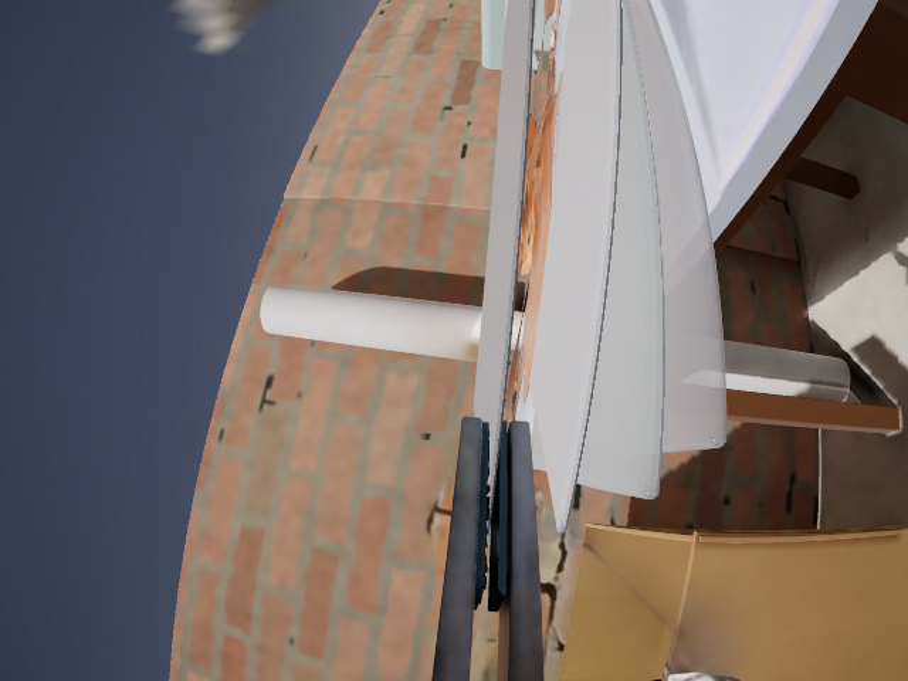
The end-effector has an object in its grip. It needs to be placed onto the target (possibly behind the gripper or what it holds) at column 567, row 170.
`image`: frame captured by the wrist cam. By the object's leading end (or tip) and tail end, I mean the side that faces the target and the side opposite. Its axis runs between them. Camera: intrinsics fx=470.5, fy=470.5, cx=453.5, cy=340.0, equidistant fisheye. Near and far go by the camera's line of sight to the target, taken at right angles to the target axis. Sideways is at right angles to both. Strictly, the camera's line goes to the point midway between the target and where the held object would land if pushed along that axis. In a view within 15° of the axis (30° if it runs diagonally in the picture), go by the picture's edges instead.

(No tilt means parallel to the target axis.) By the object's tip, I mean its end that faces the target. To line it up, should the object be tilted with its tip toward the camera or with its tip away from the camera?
Tilt it 6.0° with its tip toward the camera.
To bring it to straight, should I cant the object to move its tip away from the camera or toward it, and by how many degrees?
Tip toward the camera, 6.0°
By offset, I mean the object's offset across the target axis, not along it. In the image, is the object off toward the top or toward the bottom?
Bottom
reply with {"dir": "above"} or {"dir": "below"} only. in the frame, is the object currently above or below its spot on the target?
{"dir": "below"}
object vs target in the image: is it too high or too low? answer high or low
low
